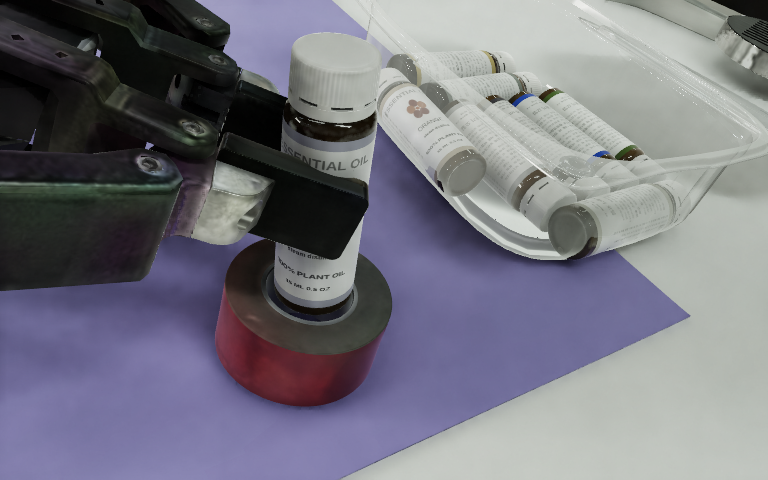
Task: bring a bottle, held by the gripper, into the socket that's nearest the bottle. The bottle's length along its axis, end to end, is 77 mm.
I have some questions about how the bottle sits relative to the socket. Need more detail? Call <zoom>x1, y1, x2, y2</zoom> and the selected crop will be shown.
<zoom>70, 0, 490, 420</zoom>
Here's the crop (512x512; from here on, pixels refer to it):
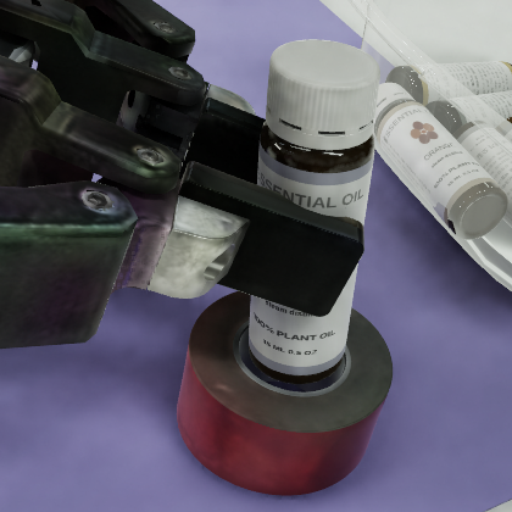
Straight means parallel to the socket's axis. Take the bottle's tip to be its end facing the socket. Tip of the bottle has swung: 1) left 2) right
2
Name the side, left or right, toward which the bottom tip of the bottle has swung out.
right
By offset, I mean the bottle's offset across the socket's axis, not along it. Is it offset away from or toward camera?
Toward
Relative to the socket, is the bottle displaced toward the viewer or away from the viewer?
Toward the viewer
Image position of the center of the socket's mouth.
(292, 352)
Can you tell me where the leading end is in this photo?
(296, 353)
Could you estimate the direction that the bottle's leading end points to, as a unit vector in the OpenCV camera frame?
[-0.14, 0.77, 0.62]
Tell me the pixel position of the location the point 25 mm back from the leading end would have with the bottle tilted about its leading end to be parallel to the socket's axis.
(317, 275)
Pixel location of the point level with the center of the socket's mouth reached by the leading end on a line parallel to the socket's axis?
(294, 359)
